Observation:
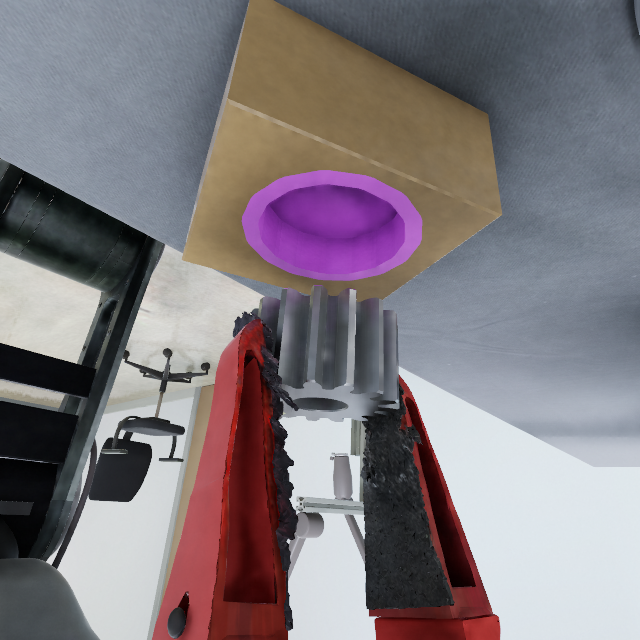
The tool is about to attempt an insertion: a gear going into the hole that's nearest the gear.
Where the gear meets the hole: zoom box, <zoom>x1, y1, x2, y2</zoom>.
<zoom>130, 120, 490, 480</zoom>
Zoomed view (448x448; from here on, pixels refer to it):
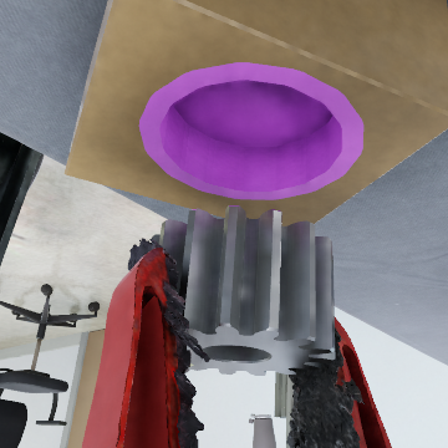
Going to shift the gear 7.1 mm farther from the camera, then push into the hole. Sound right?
No. That move goes the wrong way. Shift the gear 7.1 mm closer to the camera. Then slide it straight in.
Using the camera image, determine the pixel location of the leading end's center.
(242, 250)
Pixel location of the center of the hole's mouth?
(250, 144)
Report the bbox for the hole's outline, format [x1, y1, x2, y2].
[160, 80, 342, 191]
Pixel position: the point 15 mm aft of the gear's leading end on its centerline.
(238, 310)
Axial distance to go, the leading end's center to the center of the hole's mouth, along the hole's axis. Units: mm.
24.9 mm
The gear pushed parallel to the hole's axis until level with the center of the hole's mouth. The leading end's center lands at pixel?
(248, 161)
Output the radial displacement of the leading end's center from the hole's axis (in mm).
7.1
